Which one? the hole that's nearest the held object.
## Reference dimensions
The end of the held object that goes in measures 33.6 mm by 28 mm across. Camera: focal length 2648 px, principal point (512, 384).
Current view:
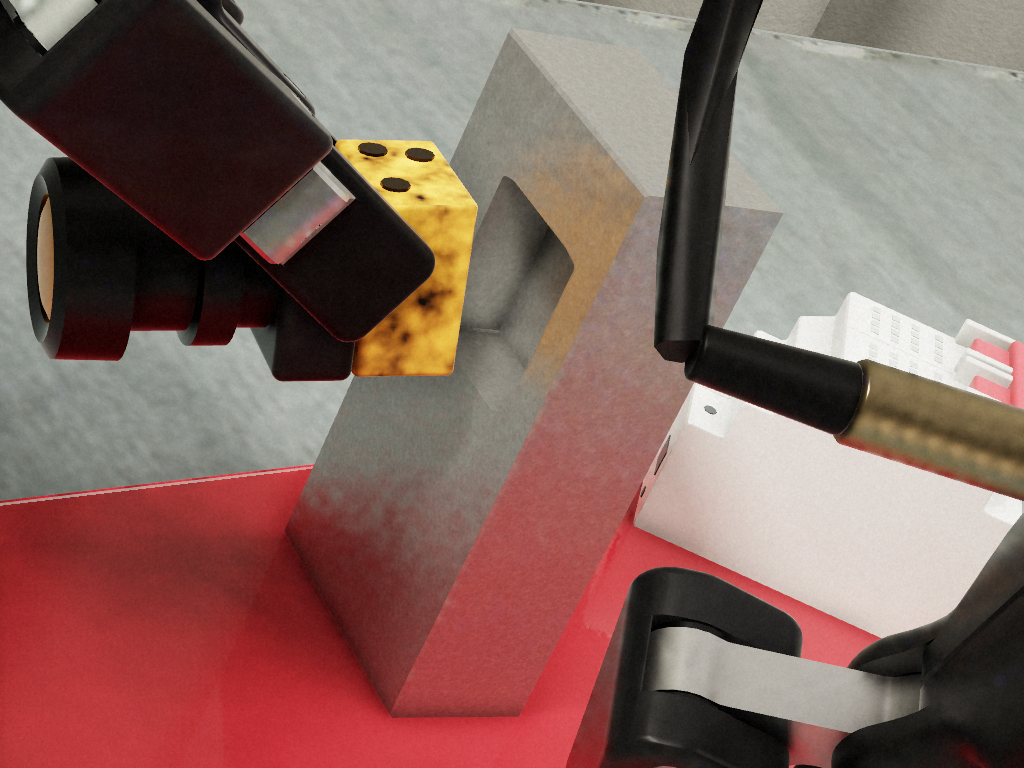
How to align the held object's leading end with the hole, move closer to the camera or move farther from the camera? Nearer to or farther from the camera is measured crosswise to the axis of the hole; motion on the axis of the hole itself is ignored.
Closer
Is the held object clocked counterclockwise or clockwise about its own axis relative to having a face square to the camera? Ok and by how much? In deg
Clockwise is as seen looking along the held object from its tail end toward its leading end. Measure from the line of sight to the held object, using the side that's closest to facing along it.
Clockwise, 25 degrees
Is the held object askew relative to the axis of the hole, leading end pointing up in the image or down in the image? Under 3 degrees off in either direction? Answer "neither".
Up
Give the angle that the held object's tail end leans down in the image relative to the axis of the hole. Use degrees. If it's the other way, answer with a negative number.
6
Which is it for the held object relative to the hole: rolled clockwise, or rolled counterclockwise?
Counterclockwise
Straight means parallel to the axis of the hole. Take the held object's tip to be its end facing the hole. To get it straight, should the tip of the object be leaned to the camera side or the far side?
Lean it 15° to the far side.
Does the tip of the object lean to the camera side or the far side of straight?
It leans to the camera side, by 15°.
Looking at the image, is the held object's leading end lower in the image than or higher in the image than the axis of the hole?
Higher
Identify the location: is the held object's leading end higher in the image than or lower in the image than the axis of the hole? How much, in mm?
Higher, 5.7 mm
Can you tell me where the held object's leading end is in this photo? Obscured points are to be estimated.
(444, 257)
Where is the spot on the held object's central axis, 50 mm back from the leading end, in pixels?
(162, 257)
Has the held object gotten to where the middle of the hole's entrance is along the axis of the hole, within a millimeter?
No
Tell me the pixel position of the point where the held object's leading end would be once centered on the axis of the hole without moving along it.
(450, 290)
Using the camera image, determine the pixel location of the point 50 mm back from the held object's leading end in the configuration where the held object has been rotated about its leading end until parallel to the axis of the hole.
(190, 229)
